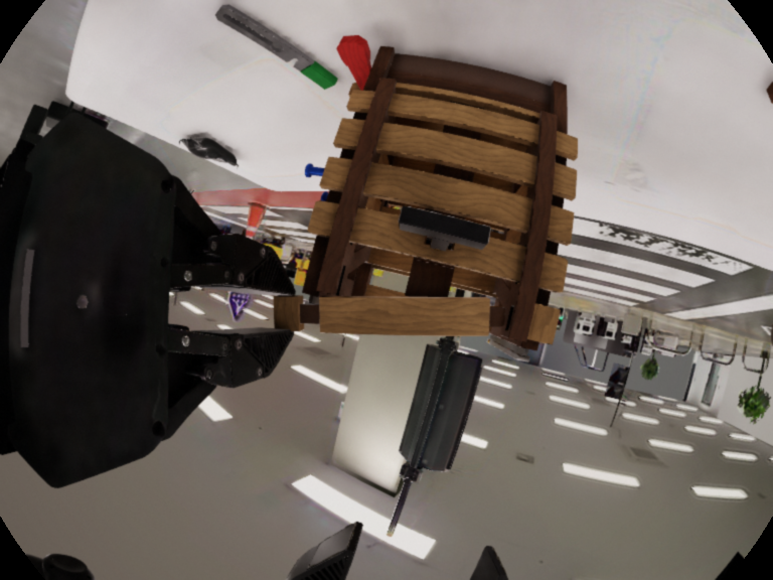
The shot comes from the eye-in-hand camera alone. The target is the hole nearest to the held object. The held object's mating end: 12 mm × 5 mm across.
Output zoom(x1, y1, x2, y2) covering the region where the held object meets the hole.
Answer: zoom(400, 260, 520, 380)
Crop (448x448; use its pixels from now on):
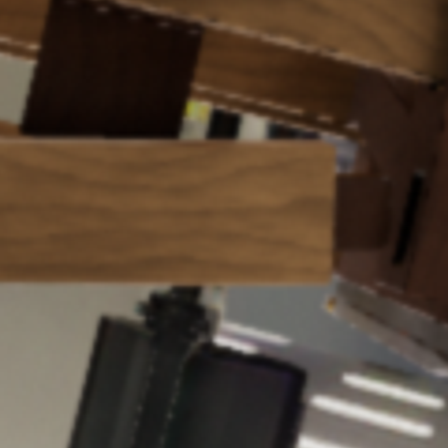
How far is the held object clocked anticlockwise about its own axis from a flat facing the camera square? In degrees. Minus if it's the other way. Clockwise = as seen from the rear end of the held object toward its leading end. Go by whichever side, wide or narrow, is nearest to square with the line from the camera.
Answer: -8
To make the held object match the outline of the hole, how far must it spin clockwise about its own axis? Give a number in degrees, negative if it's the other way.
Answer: -6
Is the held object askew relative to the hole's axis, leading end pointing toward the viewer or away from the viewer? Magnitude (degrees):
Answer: Away, 1 deg
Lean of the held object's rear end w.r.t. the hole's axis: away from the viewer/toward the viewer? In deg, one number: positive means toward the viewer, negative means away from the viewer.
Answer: 1
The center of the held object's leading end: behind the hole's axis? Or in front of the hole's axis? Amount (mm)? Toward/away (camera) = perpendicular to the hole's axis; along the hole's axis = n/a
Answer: Unclear from this view: somewhere between 6 mm in front and 4 mm behind. A closer look or another angle would help.
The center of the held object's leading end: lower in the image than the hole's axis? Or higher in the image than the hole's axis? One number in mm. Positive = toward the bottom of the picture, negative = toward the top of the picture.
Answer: 0
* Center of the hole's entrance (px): (408, 218)
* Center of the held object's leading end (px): (389, 211)
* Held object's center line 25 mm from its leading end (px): (238, 211)
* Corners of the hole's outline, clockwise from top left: (413, 174), (423, 174), (402, 263), (393, 261)
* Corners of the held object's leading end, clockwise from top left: (386, 174), (394, 177), (390, 248), (383, 244)
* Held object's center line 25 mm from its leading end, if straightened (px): (242, 175)
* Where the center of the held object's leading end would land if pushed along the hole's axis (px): (409, 216)
